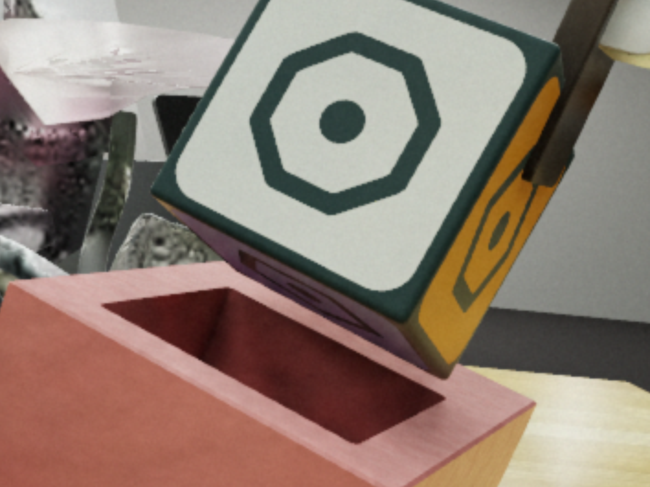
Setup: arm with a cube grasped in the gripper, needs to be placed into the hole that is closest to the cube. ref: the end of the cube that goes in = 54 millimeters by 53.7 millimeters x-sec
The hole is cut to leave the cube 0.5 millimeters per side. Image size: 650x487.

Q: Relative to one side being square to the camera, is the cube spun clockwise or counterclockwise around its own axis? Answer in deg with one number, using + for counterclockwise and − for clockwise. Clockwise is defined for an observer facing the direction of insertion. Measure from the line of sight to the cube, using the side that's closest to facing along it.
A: -20
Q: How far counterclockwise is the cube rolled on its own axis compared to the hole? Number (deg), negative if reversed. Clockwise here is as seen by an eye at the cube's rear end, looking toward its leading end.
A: -1
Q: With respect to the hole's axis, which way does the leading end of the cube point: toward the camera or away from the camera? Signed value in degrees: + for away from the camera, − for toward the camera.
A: -19
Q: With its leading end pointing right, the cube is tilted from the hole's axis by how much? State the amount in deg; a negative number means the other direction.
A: -8
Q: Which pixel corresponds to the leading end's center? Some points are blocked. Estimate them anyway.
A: [304, 292]
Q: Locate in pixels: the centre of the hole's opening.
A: [282, 354]
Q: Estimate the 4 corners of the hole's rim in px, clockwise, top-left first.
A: [97, 304], [228, 286], [449, 398], [355, 445]
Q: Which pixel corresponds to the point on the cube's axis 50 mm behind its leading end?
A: [432, 71]
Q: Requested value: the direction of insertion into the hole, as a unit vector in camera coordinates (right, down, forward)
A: [-0.34, 0.90, 0.26]
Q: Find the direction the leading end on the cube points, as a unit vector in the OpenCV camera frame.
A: [-0.50, 0.86, -0.05]
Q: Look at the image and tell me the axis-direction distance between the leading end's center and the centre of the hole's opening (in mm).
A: 12.9 mm
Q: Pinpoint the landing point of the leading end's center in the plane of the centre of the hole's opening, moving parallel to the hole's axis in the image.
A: [280, 352]
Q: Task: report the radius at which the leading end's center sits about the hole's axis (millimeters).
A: 0.6 mm
